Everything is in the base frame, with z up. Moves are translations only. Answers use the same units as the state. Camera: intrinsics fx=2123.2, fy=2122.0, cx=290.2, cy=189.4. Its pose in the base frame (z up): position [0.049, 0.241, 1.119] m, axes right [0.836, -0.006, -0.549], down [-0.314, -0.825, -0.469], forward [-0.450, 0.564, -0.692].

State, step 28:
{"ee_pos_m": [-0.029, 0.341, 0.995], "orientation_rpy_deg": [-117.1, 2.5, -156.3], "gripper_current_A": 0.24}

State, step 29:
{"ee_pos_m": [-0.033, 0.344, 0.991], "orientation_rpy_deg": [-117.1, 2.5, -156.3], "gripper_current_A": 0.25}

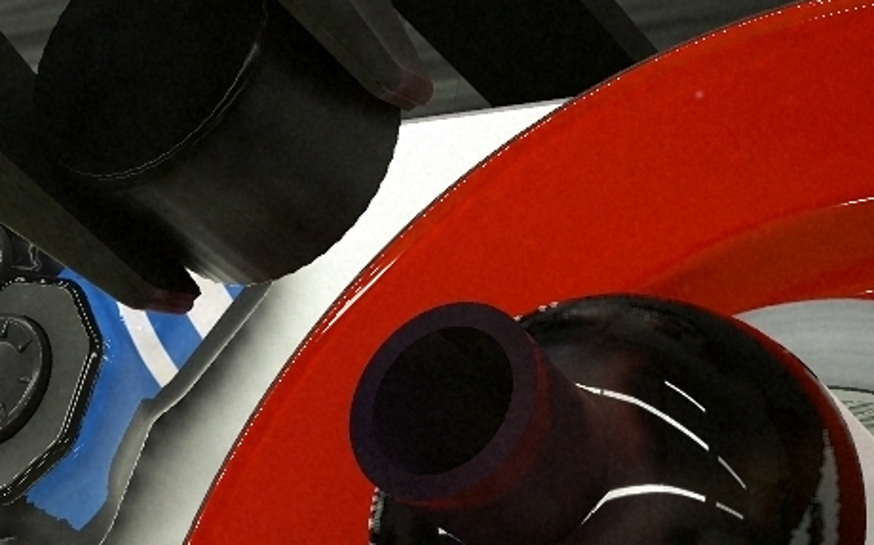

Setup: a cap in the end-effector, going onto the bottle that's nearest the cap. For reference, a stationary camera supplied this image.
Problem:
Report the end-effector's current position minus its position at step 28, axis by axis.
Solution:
[-0.004, 0.003, -0.004]
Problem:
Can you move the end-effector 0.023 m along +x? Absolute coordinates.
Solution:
[-0.010, 0.344, 0.991]
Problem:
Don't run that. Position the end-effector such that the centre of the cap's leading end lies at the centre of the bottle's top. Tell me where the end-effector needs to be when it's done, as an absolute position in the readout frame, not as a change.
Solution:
[-0.037, 0.336, 0.955]
